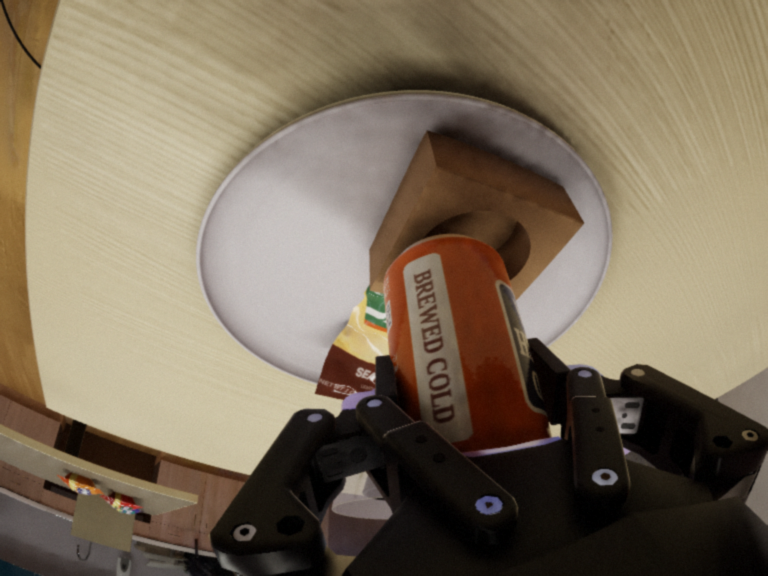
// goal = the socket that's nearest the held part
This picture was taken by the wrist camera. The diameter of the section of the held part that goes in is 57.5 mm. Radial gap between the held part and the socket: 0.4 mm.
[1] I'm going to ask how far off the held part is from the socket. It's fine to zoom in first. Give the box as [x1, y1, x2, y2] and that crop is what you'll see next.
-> [300, 180, 650, 530]
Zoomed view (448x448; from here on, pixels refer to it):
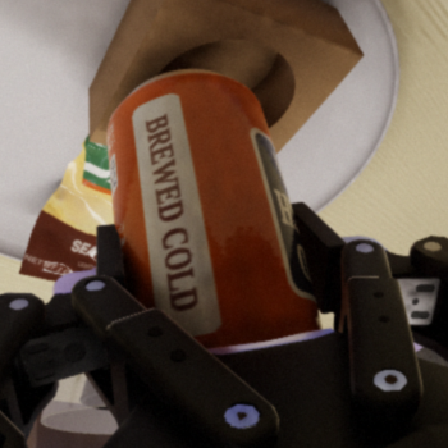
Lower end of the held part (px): [181, 111]
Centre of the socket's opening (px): [222, 99]
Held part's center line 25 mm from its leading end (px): [192, 166]
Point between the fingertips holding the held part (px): [199, 238]
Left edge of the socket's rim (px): [148, 115]
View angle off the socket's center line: 46.8°
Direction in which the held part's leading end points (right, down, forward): [-0.07, -0.80, 0.60]
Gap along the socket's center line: 4.8 mm
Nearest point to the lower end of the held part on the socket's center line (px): [224, 108]
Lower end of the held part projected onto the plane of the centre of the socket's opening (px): [180, 102]
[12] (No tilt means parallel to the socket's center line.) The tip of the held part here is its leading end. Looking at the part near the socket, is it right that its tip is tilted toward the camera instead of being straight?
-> Yes
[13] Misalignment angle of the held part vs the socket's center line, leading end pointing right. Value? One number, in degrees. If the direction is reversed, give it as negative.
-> -1.2
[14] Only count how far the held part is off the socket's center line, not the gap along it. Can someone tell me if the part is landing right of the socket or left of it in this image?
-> It's landing left of it.
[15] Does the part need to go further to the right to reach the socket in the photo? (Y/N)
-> Y
